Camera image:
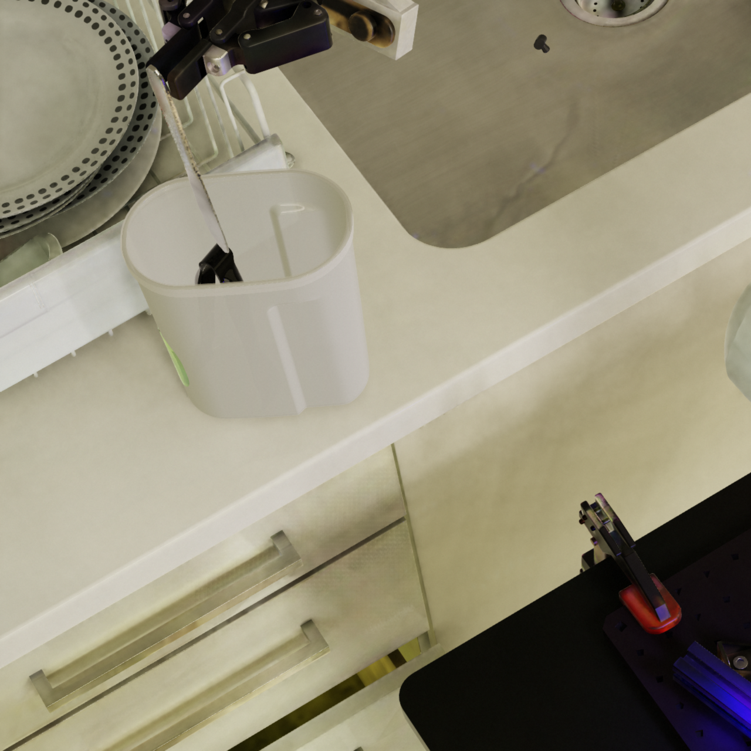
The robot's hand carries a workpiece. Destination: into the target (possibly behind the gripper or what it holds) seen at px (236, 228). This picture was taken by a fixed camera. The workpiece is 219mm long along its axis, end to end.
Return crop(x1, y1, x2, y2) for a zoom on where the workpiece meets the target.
crop(0, 60, 410, 470)
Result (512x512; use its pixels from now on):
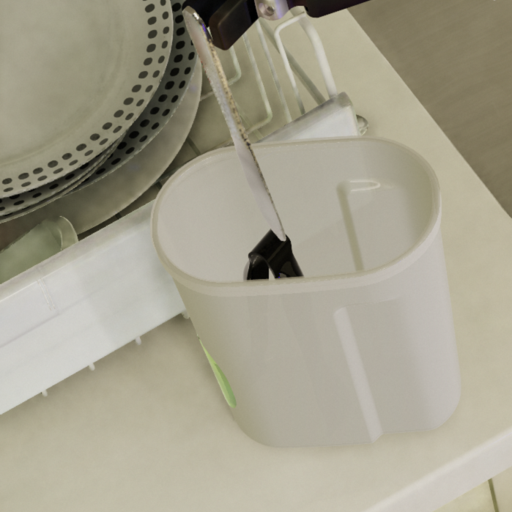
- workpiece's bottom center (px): [281, 239]
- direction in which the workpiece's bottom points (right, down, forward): [0.14, 0.47, 0.87]
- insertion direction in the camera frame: [0.12, 0.54, 0.84]

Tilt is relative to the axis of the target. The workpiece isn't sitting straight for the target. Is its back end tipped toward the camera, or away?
Toward

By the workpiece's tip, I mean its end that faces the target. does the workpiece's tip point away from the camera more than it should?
yes

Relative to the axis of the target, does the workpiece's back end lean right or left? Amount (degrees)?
left, 3°
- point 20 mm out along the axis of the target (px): [288, 189]
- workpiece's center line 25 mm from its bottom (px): [272, 216]

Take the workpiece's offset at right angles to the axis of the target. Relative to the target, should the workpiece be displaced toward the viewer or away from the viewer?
Away from the viewer
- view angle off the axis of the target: 38°
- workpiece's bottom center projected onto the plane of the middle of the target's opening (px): [282, 241]
